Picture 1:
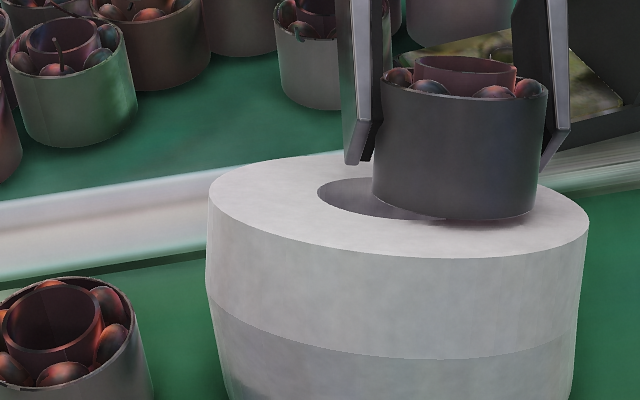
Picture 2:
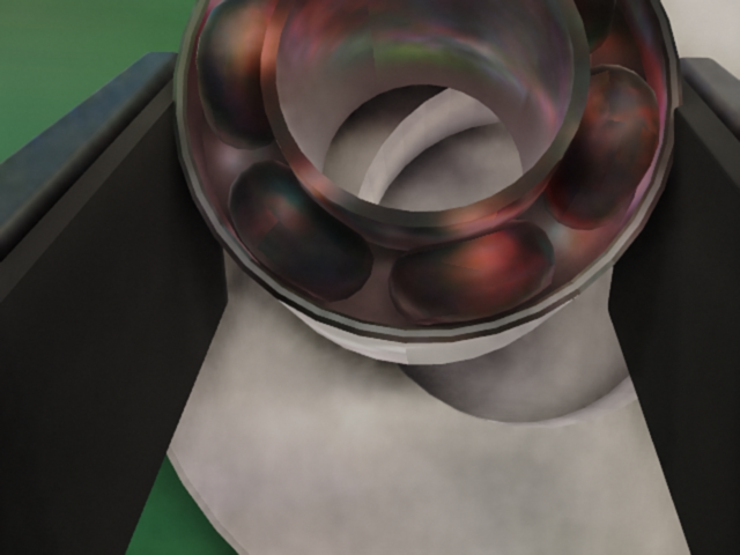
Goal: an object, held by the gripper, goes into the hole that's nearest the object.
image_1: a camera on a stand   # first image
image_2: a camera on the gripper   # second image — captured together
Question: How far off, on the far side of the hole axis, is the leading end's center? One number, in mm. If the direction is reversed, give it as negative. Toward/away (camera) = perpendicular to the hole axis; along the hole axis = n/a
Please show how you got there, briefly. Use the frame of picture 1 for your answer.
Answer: Picture 1: leading end at [452, 196], hole at [397, 197]
Picture 2: leading end at [421, 183], hole at [532, 242]
Let g be the gap along the axis, d the offset away from picture 1's camera, and s the offset to the right in picture 1
s ≈ 15.1 mm
In picture 1 it looks 1.5 mm out along the axis: 0.97 g + 0.25 d - 0.01 s = 1.5
In picture 2 it looks -1.8 mm out along the axis: 0.21 g - 0.89 d - 0.39 s = -1.8
Solving: g = 2.7 mm, d = -4.0 mm
Answer: -4.0
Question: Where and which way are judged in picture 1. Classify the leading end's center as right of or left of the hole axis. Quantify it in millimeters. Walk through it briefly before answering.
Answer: Leading end at [452, 196], hole at [397, 197]
Gap along the axis ≈ 2.7 mm
Pushed straight in, it lands at [451, 205]
Its miss has a component of 54.2 px right
Scale that way ≈ 3.59 px/mm
Offset = 54.2 / 3.59 = 15.1 mm
Answer: right, 15.1 mm
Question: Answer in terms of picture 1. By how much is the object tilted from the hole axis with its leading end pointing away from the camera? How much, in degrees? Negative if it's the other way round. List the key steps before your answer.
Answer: Leading end at [452, 196]
30 mm back along its center line: [462, 89]
If it were straight, that would be at [462, 89]
The difference has a component of 0.4 px closer to the camera
At about 0.6 px/mm, that's 0.4 / 0.6 = 0.7 mm
Its rear end leans asin(0.7 / 30) = 1° that way, so its leading end points farther from the camera
Answer: 1
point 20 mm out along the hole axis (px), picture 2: [557, 208]
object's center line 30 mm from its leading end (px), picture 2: [423, 96]
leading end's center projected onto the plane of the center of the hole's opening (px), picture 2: [421, 188]
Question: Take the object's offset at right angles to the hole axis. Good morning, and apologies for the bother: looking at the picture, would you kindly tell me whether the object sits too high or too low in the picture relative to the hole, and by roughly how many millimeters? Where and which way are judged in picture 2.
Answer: Too high, by 7.2 mm
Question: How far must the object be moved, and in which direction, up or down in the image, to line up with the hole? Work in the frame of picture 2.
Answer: 7.2 mm down
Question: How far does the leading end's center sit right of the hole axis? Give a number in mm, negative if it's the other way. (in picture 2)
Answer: -13.9
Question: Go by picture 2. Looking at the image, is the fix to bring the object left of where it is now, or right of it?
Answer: The fix is to bring it right.
